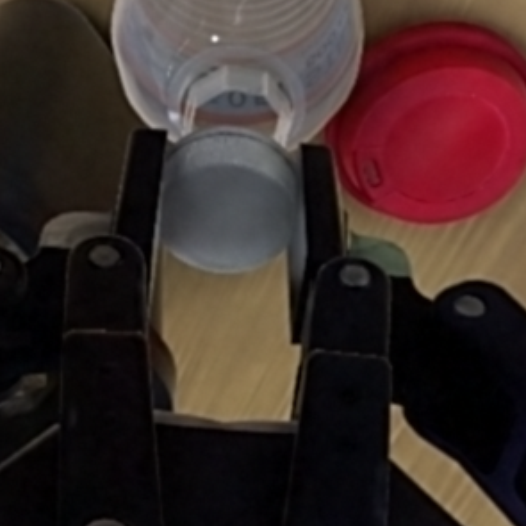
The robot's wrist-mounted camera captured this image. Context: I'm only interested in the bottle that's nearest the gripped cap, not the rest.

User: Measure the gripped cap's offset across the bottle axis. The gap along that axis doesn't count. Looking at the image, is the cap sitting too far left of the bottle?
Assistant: Yes
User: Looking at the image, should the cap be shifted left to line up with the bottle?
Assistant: No
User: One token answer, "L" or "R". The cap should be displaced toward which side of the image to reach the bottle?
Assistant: R
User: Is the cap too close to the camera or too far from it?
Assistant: Too far
